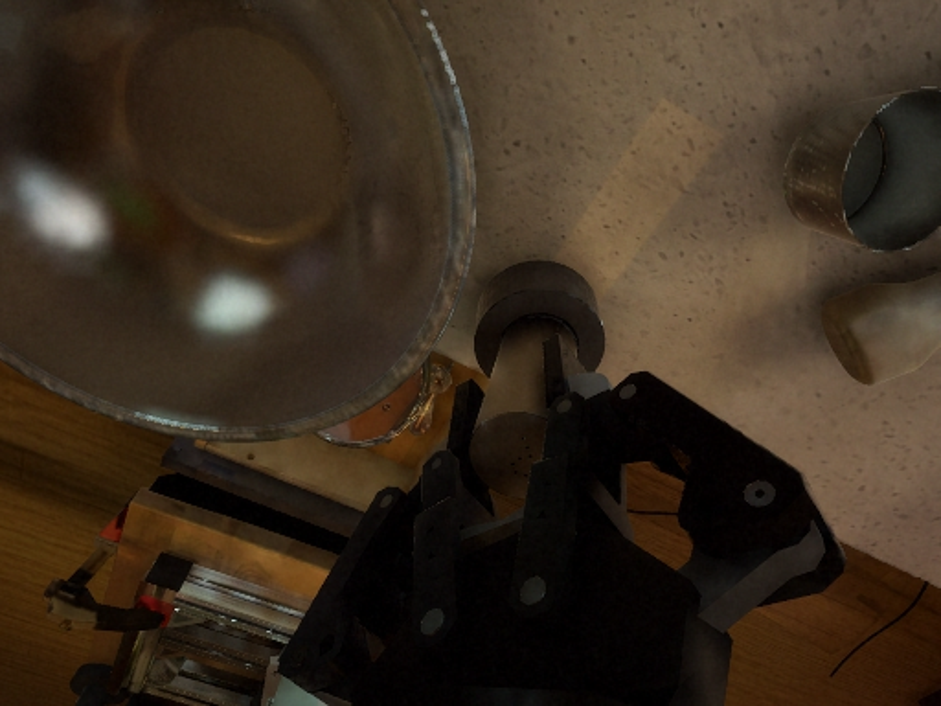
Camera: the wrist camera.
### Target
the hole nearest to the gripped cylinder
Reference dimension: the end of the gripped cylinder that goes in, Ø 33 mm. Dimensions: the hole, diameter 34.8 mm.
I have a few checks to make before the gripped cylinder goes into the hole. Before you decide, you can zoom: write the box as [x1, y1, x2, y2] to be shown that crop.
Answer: [320, 260, 650, 590]
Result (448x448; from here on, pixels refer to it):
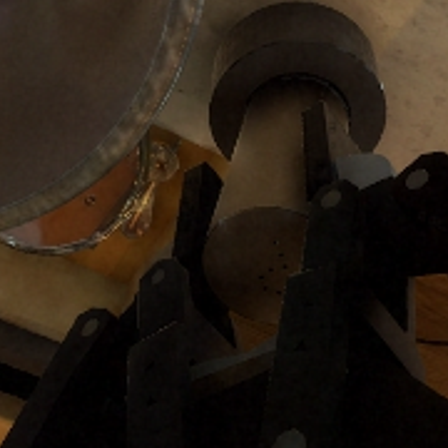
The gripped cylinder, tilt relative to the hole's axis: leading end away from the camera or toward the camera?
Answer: away
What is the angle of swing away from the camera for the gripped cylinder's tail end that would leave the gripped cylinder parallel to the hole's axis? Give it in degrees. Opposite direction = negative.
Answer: 9
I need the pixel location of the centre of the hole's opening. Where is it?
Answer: (296, 119)
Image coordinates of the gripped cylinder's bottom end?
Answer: (296, 123)
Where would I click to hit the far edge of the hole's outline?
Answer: (299, 162)
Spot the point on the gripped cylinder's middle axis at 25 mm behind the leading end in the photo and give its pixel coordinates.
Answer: (291, 158)
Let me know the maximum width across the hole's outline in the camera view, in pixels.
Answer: 108
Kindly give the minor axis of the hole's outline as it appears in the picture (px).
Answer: 89
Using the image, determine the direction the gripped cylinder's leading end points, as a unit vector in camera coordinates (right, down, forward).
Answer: [0.17, -0.41, 0.89]
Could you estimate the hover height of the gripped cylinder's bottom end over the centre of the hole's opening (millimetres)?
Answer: 4.8
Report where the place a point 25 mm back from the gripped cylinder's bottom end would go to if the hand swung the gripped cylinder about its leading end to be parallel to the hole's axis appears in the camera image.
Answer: (299, 170)
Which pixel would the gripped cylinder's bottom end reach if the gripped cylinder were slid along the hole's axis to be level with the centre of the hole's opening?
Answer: (296, 114)
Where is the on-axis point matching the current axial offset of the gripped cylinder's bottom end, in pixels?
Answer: (297, 127)
